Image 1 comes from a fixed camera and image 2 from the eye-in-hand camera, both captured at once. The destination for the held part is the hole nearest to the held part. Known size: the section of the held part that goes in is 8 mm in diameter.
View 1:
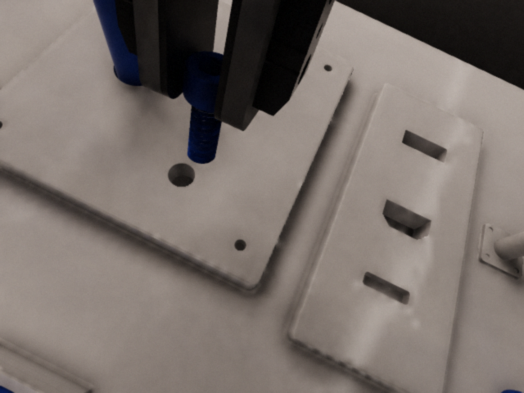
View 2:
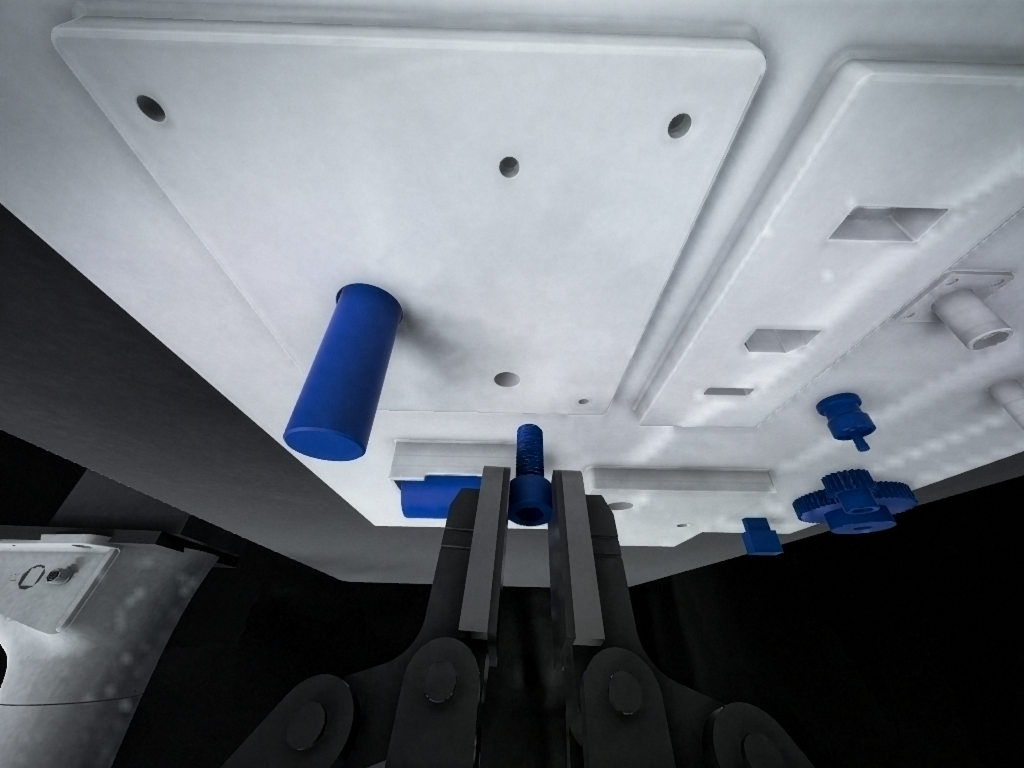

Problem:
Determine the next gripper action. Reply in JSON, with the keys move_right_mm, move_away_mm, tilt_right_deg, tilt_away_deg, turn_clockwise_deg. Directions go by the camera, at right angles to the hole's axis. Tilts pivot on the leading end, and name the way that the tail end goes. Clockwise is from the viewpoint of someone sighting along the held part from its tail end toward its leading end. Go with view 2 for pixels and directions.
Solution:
{"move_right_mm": -7.5, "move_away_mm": 0.1, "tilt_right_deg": 1, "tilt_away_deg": 15, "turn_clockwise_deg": 0}
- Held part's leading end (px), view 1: (201, 154)
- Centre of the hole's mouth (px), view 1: (181, 174)
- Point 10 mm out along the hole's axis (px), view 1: (179, 160)
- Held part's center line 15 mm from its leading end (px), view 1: (207, 113)
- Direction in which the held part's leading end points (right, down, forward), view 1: [-0.24, 0.59, 0.77]
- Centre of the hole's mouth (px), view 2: (507, 380)
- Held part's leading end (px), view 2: (529, 431)
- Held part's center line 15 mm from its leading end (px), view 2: (529, 471)
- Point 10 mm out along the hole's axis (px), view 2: (506, 404)
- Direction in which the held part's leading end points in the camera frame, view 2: [0.04, -0.65, 0.76]
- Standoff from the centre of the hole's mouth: 20 mm
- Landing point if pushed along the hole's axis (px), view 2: (529, 380)
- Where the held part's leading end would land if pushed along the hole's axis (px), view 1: (201, 183)
